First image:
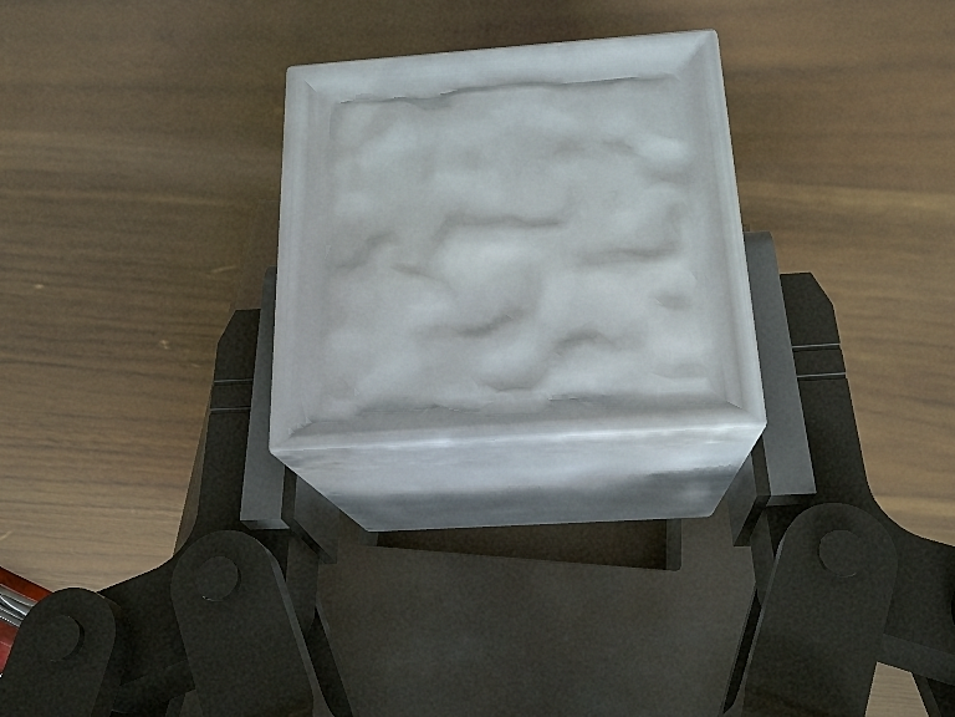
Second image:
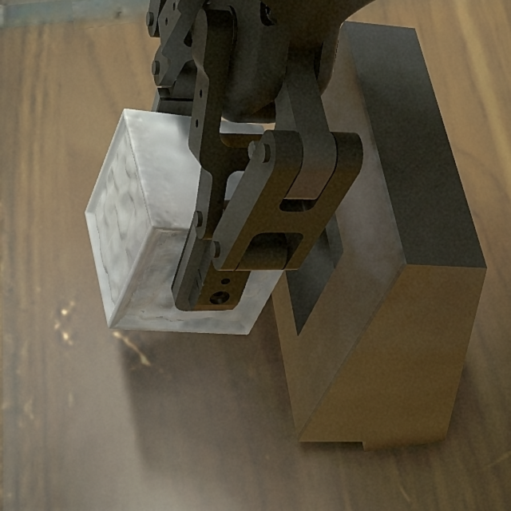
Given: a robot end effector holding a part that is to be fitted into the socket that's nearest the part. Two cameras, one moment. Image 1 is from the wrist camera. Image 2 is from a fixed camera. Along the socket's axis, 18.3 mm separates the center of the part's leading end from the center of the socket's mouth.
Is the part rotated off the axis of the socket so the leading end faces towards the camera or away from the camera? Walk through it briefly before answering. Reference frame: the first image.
If it were straight, the part would be seen about 25° from end-on
It's seen about 18° from end-on
Its back end leans 25 - 18 = 7° towards the camera, so its leading end points away from the camera
So: Away
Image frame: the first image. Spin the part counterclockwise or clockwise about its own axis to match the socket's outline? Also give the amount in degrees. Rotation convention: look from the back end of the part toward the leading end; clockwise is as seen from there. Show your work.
Across its leading end, its midline runs from [368, 381] to [696, 361]
Matched to the socket, that would run from [369, 364] to [696, 379]
So it's rolled about 6° counterclockwise
So: 6° clockwise
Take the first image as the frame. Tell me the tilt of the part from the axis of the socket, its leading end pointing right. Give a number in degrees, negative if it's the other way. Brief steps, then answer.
Leading end at [529, 371]
50 mm back along its center line: [503, 238]
If it were straight, that would be at [533, 192]
The difference has a component of 28.3 px left
At about 8.47 px/mm, that's 28.3 / 8.47 = 3.3 mm
Its back end leans asin(3.3 / 50) = 4° that way, so its leading end points right
So: 4
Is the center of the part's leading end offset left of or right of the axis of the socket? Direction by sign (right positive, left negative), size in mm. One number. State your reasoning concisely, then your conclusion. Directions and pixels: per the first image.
Leading end at [529, 371], socket at [528, 416]
Gap along the axis ≈ 18.3 mm
Pushed straight in, it lands at [528, 414]
Its miss has a component of 0.7 px right
Scale that way ≈ 5.54 px/mm
Offset = 0.7 / 5.54 = 0.1 mm
So: 0.1
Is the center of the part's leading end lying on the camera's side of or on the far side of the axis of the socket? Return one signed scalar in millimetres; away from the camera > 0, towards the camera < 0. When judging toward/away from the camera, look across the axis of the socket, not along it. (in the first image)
0.5
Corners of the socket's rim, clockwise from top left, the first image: [396, 283], [682, 301], [681, 571], [357, 545]
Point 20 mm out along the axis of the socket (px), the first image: [528, 369]
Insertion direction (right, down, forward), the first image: [0.04, 0.44, 0.90]
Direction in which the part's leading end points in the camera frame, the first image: [0.11, 0.32, 0.94]
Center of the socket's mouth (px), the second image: [306, 232]
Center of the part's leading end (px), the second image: [256, 230]
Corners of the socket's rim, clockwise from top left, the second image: [315, 124], [343, 251], [297, 337], [274, 215]
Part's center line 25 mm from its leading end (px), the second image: [190, 224]
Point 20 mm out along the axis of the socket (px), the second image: [252, 229]
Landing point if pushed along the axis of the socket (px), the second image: [306, 232]
